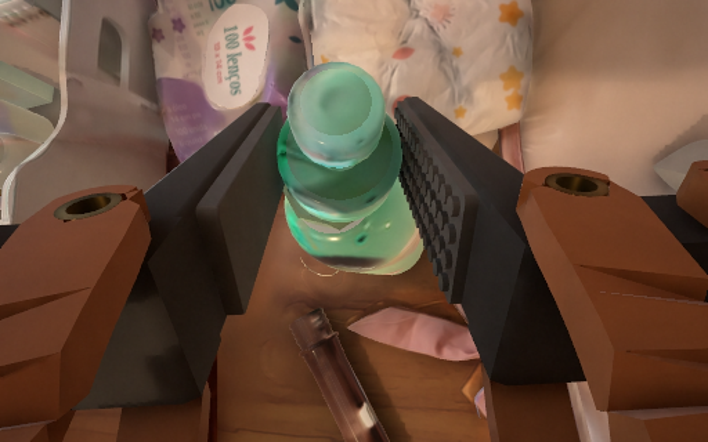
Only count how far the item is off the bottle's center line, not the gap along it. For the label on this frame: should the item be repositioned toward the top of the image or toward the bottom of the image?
Bottom

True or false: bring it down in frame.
True

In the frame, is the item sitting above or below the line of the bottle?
Above

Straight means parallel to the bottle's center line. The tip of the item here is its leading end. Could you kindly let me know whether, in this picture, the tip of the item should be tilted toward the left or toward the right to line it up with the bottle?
The tip should be tilted toward the right.

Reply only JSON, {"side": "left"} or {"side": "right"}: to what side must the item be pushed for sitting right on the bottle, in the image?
{"side": "left"}
